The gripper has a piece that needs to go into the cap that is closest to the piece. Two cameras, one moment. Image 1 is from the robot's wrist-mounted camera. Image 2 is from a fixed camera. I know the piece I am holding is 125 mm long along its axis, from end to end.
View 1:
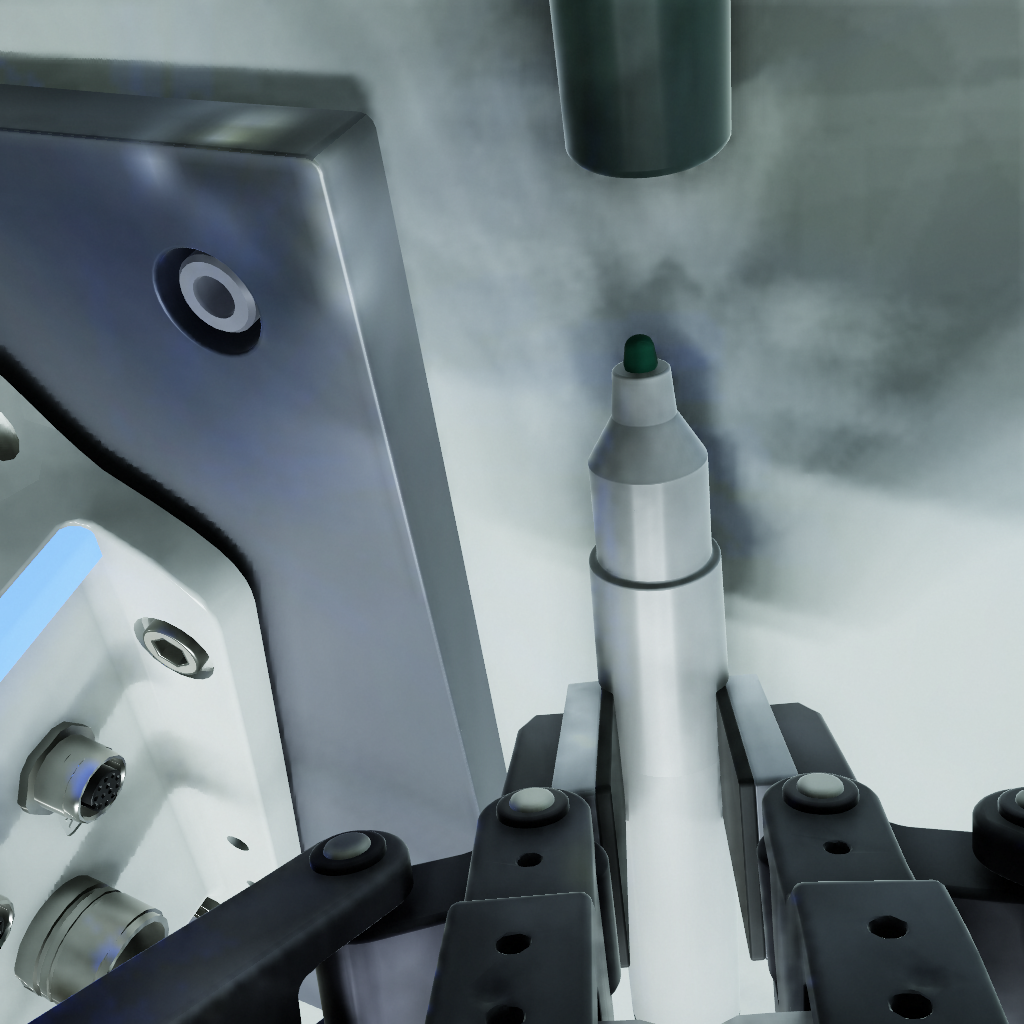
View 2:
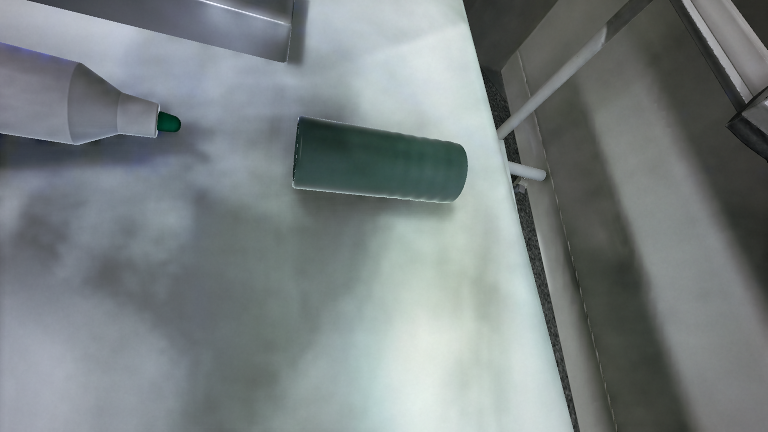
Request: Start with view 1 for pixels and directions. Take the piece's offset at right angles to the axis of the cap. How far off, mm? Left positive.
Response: 2 mm

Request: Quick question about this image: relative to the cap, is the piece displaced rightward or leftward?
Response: It's displaced leftward.

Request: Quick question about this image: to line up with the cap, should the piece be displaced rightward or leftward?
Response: It should be displaced rightward.

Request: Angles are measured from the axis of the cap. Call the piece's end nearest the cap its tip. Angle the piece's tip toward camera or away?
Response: toward

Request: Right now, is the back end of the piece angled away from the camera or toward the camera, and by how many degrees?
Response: Toward the camera, 14 degrees

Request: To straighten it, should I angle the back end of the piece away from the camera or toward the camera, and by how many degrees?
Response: Away from the camera, 14 degrees
